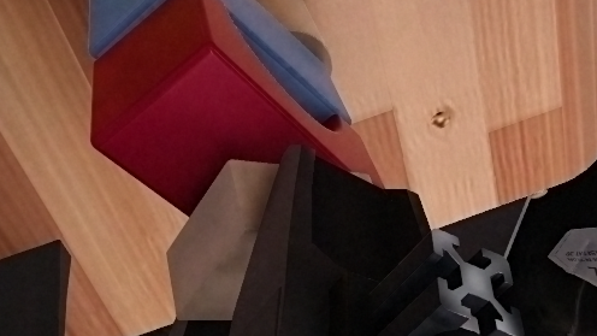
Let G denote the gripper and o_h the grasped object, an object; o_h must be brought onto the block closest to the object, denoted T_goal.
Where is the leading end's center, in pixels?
(267, 212)
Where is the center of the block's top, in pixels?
(258, 186)
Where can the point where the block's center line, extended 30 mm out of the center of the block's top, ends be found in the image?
(292, 309)
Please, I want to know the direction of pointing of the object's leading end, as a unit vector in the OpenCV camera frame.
[-0.26, -0.70, 0.67]
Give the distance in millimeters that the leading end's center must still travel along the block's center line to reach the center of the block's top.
6.0 mm
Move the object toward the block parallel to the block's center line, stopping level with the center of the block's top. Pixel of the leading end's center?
(261, 191)
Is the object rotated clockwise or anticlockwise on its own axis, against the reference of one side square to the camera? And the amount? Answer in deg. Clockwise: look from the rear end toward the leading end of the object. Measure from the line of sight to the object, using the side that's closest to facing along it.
35.0° clockwise
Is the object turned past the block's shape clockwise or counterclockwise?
counterclockwise
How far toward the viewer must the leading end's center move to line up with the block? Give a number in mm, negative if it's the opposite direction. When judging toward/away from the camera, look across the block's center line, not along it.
+1.6
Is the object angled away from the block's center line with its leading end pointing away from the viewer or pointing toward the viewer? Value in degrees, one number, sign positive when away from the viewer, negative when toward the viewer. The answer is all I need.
-15.4
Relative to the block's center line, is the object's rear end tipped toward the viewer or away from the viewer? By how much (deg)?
15.4° away
